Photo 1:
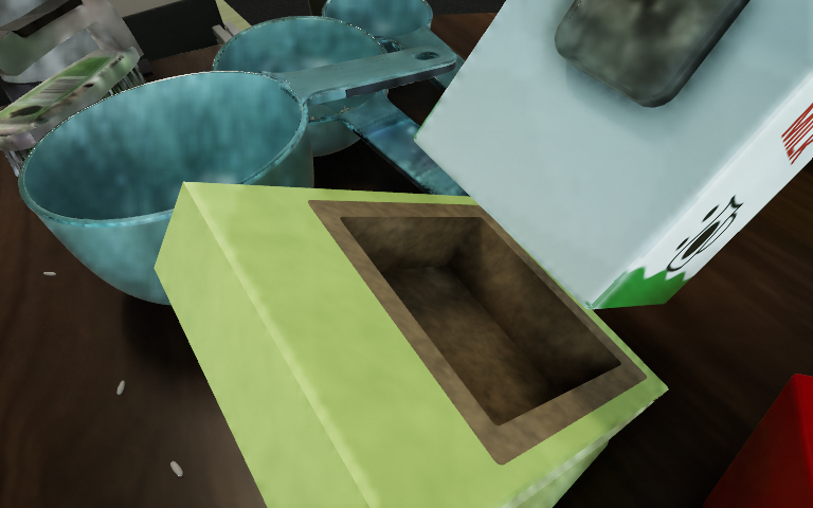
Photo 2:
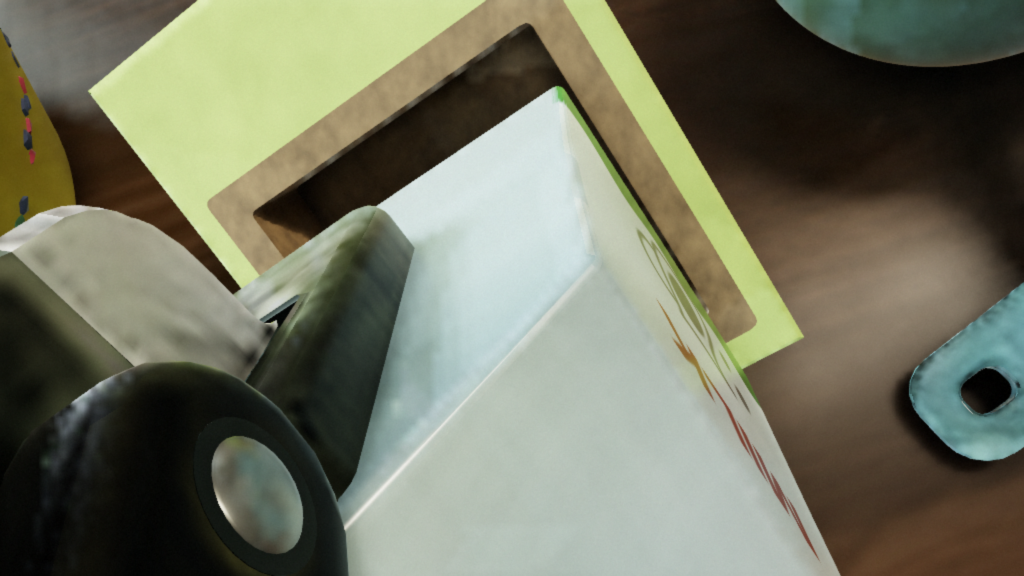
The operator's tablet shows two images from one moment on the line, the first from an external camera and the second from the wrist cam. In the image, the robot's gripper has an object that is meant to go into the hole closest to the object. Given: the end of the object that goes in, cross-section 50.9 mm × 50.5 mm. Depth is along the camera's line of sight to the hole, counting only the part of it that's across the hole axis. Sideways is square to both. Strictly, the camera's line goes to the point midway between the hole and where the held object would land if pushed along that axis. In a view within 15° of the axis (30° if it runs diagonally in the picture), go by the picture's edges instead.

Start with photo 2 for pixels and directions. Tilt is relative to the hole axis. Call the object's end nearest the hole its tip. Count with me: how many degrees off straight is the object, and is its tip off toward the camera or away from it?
3 degrees, toward the camera.
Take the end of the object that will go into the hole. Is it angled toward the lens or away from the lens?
Toward the lens
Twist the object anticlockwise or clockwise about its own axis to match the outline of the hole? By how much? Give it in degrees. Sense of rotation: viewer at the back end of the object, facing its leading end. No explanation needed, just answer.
0 degrees
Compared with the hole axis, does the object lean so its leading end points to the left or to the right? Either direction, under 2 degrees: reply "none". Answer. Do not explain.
left
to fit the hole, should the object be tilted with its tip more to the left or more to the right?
right
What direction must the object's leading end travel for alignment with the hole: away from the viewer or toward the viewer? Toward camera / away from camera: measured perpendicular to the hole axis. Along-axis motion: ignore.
toward
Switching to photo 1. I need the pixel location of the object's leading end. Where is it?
[543, 227]
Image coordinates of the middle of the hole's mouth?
[487, 294]
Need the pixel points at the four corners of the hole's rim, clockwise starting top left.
[336, 216], [482, 217], [622, 364], [496, 427]
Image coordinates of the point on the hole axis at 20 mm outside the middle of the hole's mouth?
[540, 227]
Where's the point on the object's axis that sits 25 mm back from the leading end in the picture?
[622, 133]
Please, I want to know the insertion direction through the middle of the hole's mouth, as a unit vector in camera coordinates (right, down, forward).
[-0.48, 0.73, 0.49]
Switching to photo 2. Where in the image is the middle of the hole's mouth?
[479, 264]
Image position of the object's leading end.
[502, 336]
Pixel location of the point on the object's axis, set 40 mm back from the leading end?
[493, 543]
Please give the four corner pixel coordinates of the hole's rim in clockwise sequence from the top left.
[250, 213], [528, 17], [713, 316], [439, 463]
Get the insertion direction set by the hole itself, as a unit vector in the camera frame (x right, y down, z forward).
[0.11, -0.33, 0.94]
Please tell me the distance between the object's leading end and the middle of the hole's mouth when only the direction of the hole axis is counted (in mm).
18 mm
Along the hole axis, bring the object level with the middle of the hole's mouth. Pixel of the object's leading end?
[516, 293]
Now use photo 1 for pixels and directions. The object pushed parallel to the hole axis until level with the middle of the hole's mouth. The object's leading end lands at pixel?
[498, 284]
